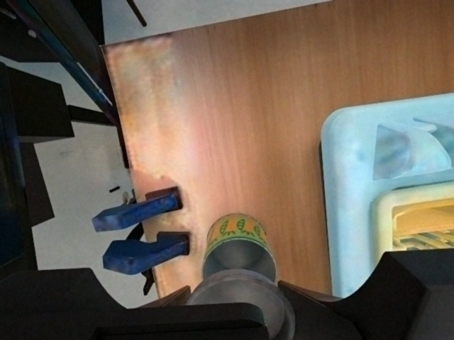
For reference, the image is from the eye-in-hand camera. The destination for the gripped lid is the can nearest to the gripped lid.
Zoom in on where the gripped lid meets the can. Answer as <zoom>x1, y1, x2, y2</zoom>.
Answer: <zoom>160, 170, 330, 340</zoom>
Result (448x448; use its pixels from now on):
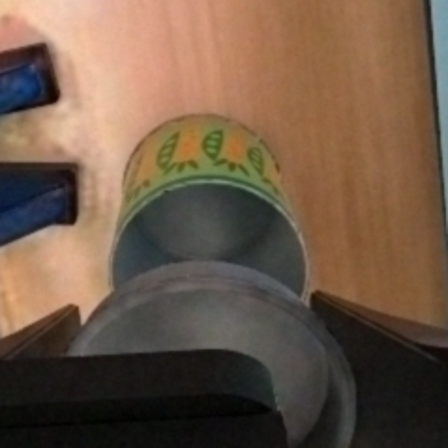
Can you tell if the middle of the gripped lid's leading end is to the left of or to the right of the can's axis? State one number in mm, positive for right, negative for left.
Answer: -3.7
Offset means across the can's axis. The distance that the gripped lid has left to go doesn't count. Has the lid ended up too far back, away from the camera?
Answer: No
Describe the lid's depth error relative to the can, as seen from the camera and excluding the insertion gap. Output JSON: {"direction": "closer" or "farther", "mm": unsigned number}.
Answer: {"direction": "closer", "mm": 7.1}
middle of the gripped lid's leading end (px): (200, 374)
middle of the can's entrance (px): (208, 273)
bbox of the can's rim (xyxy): [113, 184, 304, 358]
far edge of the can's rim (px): (213, 360)
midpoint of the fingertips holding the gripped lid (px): (191, 311)
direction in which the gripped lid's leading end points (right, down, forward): [-0.01, -0.19, 0.98]
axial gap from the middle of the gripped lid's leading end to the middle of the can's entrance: 44.9 mm
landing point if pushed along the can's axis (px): (195, 253)
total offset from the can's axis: 8.0 mm
